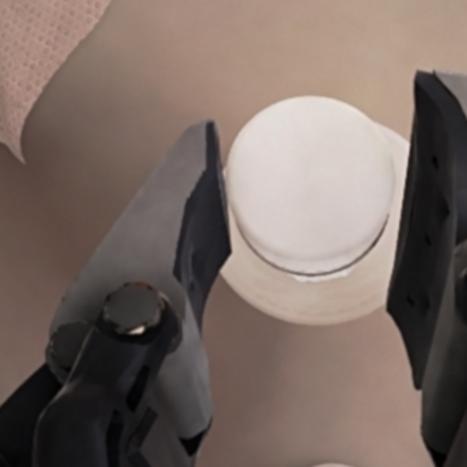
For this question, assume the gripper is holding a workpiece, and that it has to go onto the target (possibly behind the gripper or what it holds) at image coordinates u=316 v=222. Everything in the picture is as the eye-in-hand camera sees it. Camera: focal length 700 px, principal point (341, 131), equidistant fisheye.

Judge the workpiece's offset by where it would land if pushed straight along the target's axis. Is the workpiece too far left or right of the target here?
left

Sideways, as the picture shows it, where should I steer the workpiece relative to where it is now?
Further right

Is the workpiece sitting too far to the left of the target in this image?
Yes

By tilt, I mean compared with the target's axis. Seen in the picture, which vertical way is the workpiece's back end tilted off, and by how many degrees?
Up, 13°

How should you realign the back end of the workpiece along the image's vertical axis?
Tilt it down

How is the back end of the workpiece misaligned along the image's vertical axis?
Tilted up

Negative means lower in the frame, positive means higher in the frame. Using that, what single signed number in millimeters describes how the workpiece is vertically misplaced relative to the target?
+5.2 mm

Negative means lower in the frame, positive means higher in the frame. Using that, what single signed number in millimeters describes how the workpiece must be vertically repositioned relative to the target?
-5.2 mm

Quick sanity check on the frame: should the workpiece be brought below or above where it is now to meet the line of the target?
Below
